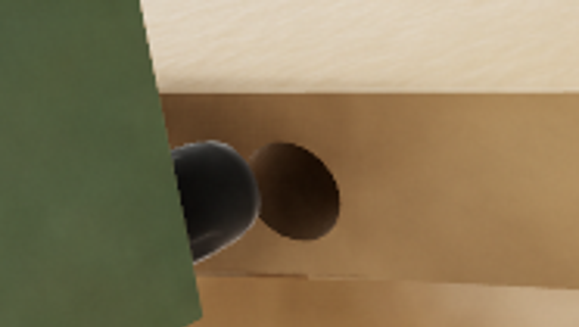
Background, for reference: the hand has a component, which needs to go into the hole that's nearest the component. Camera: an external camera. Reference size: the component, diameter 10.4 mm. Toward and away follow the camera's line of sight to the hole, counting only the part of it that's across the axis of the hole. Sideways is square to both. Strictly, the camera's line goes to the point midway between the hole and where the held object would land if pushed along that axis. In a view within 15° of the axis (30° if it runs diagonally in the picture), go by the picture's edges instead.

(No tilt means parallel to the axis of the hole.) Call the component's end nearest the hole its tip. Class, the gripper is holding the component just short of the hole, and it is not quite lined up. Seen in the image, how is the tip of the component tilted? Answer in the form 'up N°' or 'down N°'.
down 13°
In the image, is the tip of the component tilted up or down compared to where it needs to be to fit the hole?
down
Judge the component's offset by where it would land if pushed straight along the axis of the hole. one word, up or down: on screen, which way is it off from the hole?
up
